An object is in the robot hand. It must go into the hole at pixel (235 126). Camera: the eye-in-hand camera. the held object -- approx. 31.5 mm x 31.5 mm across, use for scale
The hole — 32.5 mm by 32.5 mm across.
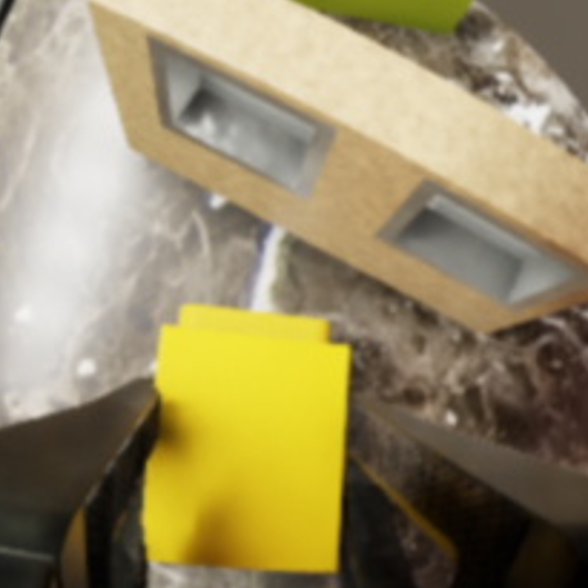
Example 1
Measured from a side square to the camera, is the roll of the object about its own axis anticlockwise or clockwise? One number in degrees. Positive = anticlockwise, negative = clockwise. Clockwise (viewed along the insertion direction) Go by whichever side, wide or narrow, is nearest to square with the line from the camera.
-5
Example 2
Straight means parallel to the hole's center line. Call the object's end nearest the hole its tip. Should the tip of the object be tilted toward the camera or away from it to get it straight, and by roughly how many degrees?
Toward the camera, 8°
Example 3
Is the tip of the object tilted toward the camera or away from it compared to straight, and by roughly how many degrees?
Away from the camera, 8°
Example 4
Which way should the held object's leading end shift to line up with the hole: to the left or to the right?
Left
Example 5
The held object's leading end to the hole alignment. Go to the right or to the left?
Left
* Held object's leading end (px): [250, 327]
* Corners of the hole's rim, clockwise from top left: [164, 52], [315, 128], [294, 188], [173, 125]
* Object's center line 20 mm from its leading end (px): [241, 432]
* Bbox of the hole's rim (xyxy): [164, 52, 315, 188]
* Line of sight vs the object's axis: 78°
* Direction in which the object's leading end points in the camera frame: [0.06, -0.95, 0.32]
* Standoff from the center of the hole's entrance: 35 mm
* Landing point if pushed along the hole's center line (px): [331, 174]
